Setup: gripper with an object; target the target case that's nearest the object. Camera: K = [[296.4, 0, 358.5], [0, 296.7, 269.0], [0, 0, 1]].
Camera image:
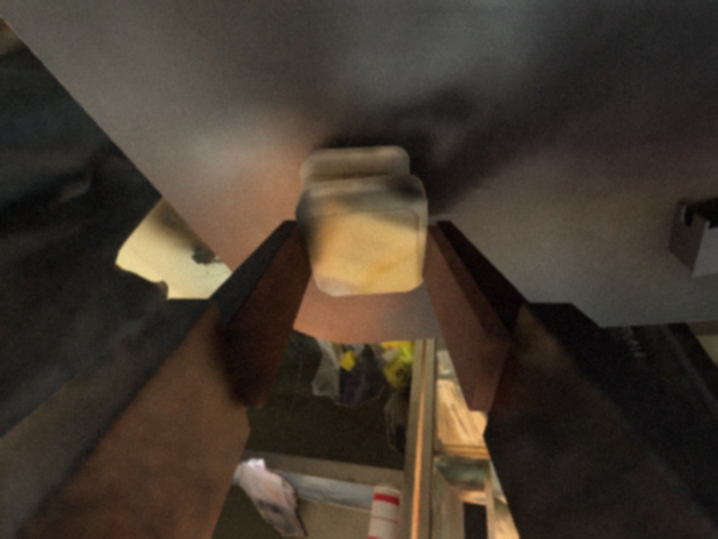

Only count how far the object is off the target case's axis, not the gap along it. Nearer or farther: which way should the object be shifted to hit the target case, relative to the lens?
Farther
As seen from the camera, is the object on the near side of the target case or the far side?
near
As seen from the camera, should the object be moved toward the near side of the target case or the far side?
far
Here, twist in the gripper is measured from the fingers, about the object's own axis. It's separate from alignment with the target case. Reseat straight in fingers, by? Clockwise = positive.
+7°
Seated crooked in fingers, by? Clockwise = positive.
-7°
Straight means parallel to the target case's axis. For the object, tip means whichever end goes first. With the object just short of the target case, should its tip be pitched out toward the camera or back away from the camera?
Out toward the camera
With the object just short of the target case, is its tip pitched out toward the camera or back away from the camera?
Back away from the camera
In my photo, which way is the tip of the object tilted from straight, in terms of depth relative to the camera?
Away from the camera
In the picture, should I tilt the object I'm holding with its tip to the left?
No
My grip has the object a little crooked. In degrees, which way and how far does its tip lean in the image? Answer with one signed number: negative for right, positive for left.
9°
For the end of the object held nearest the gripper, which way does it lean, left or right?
right
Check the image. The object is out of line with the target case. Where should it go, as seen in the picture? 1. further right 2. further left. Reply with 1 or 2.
2
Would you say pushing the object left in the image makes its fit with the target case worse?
No
